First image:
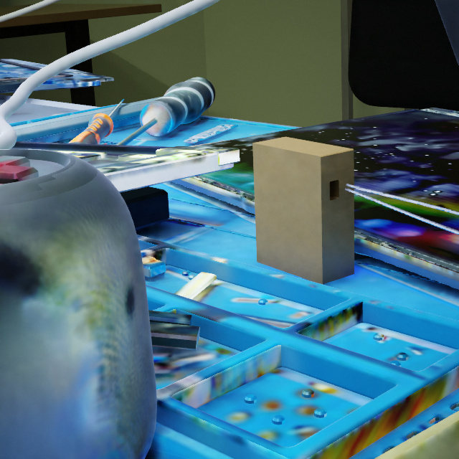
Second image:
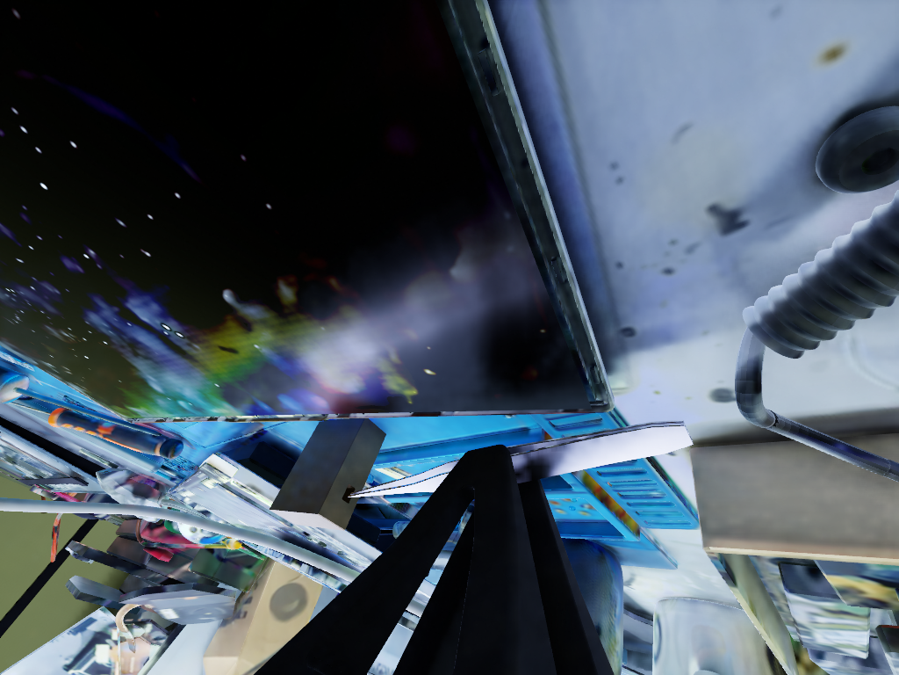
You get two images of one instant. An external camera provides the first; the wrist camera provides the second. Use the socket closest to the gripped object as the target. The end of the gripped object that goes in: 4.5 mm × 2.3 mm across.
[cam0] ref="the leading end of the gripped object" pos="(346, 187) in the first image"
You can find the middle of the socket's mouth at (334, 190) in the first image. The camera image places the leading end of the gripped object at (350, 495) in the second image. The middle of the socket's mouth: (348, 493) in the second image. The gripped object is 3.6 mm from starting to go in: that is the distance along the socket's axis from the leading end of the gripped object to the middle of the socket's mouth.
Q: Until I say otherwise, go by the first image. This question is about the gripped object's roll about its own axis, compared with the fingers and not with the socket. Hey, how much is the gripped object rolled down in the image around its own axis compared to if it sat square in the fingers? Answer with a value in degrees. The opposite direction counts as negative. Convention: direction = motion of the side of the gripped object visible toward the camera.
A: -15
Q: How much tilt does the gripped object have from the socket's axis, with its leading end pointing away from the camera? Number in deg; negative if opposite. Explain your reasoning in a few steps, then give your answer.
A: If it were straight, the gripped object would be seen about 46° from end-on
It's seen about 54° from end-on
Its back end leans 54 - 46 = 8° away from the camera, so its leading end points toward the camera
So: -8
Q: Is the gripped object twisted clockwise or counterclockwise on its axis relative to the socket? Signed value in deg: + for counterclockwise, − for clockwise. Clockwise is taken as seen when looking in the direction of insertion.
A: -21
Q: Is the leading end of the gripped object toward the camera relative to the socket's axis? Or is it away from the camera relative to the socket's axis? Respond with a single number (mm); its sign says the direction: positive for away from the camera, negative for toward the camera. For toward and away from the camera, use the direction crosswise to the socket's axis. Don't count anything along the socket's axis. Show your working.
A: The first image: leading end at (346, 187), socket at (334, 190)
The second image: leading end at (350, 495), socket at (348, 493)
Let g be the gap along the axis, d the offset away from the first image's camera, and s the offset downward in the first image
s ≈ -1.8 mm
In the first image it looks 3.5 mm out along the axis: 0.71 g + 0.7 d = 3.5
In the second image it looks 0.6 mm out along the axis: 0.64 g - 0.57 d + 0.52 s = 0.6
Solving: g = 3.6 mm, d = 1.3 mm
So: 1.3
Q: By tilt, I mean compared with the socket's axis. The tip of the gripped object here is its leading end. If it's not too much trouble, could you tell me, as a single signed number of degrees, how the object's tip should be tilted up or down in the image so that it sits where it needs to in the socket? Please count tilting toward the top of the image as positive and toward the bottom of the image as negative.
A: -4°
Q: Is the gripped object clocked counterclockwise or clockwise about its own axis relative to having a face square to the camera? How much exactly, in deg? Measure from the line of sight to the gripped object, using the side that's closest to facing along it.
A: 1 degree counterclockwise
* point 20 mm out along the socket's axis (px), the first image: (379, 200)
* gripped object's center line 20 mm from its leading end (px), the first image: (395, 202)
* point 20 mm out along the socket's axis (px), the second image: (383, 495)
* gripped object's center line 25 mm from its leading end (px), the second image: (393, 487)
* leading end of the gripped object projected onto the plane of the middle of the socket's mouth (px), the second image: (344, 494)
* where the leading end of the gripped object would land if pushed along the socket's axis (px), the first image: (338, 185)
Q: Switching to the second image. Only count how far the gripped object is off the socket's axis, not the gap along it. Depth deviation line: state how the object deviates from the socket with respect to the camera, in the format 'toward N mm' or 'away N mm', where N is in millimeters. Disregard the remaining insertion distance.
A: toward 2.2 mm
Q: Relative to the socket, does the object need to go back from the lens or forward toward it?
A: Back from the lens, 2.2 mm.
